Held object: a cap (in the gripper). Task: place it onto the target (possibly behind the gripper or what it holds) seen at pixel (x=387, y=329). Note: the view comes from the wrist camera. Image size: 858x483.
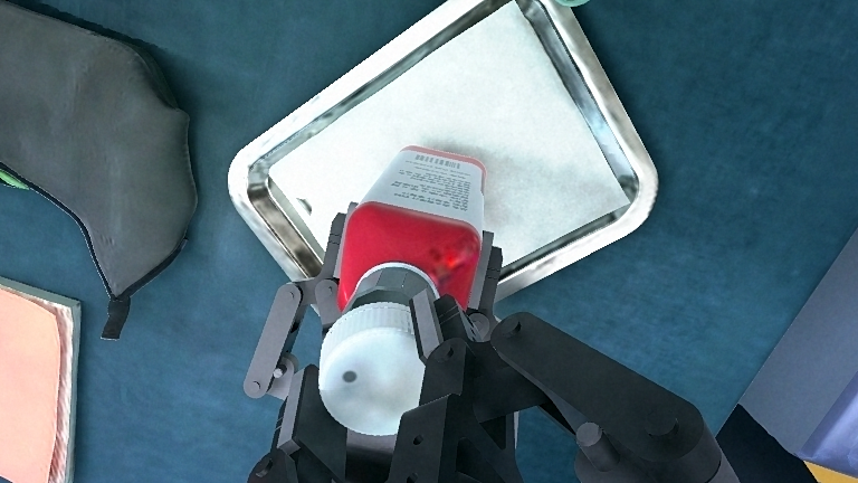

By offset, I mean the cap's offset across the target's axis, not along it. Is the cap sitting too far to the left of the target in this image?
No
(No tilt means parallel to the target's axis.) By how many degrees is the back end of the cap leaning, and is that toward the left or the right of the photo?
13°, toward the right.
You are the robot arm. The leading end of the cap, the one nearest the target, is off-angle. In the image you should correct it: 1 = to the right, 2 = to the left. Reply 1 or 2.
1
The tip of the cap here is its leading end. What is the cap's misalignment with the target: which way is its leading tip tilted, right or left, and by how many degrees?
Left, 13 degrees
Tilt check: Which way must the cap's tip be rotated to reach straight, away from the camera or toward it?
The tip must be rotated 5° toward the camera.
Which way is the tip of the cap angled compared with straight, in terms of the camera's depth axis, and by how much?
Away from the camera, 5°
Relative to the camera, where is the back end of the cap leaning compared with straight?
Toward the camera
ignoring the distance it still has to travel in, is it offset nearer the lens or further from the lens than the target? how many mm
further from the lens, 2 mm
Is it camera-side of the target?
No.
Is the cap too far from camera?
Yes
